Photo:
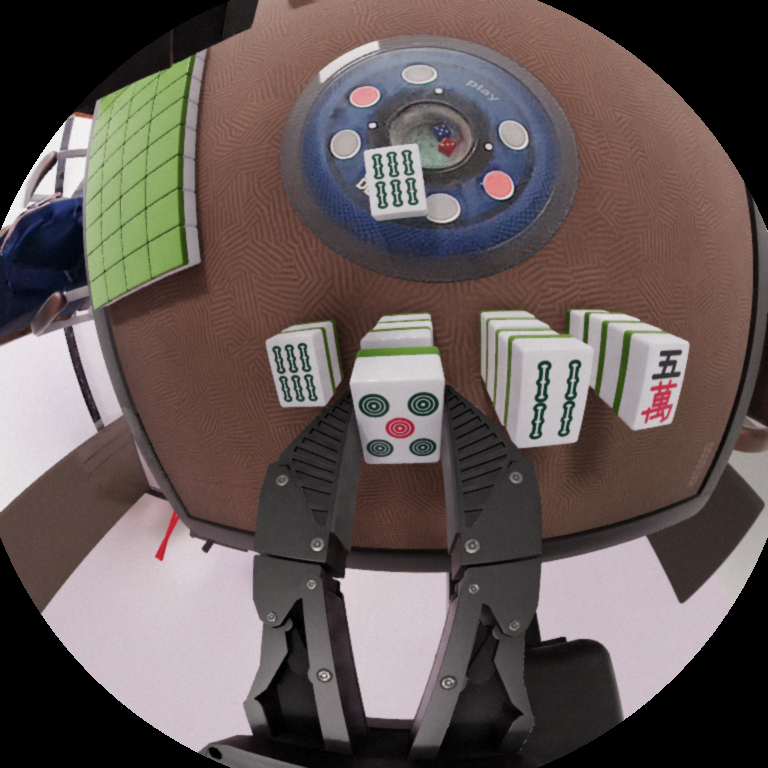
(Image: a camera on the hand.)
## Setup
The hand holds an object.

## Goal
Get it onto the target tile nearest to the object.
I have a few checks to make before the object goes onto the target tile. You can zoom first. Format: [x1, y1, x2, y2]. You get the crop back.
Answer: [320, 290, 480, 450]
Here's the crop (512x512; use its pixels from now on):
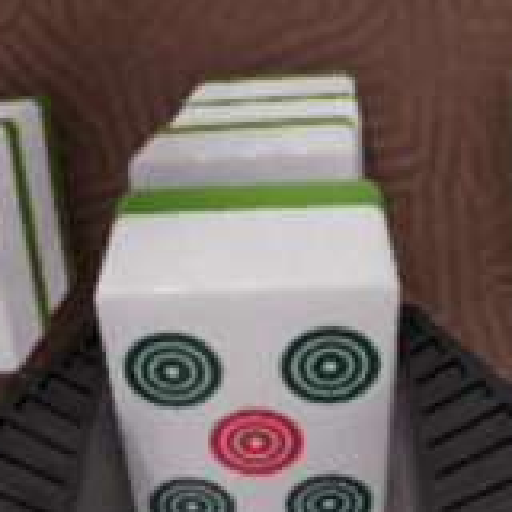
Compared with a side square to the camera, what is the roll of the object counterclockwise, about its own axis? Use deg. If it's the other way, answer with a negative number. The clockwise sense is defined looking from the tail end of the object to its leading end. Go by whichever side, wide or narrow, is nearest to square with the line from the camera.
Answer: 4
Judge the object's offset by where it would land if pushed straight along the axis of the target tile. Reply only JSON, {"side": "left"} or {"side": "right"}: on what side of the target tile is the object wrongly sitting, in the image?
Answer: {"side": "right"}
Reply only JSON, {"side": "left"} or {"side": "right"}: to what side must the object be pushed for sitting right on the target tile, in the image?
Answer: {"side": "left"}
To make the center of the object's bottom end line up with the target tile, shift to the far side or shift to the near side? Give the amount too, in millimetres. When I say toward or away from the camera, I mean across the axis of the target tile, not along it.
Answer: 1 mm to the far side
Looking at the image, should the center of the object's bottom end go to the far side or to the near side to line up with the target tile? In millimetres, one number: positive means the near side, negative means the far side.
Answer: -1
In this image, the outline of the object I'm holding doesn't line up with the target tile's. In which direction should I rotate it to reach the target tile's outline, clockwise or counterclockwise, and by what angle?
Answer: Counterclockwise, 2°.
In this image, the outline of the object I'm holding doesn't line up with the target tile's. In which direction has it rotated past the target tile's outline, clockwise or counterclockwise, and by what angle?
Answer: Clockwise, 2°.
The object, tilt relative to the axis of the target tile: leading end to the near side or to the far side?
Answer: Near side
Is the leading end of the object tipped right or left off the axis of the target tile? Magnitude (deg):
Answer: 7° left
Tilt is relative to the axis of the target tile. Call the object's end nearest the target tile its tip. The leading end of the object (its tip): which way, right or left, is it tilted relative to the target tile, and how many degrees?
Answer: Left, 7°
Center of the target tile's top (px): (252, 302)
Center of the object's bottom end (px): (257, 325)
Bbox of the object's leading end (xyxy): [118, 175, 379, 444]
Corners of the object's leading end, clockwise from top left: (118, 186), (379, 175), (371, 438), (159, 444)
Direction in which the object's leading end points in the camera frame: [0.06, -0.59, 0.81]
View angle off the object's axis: 38°
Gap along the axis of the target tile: 9 mm
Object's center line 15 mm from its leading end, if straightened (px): (248, 370)
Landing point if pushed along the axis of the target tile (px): (262, 302)
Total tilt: 14°
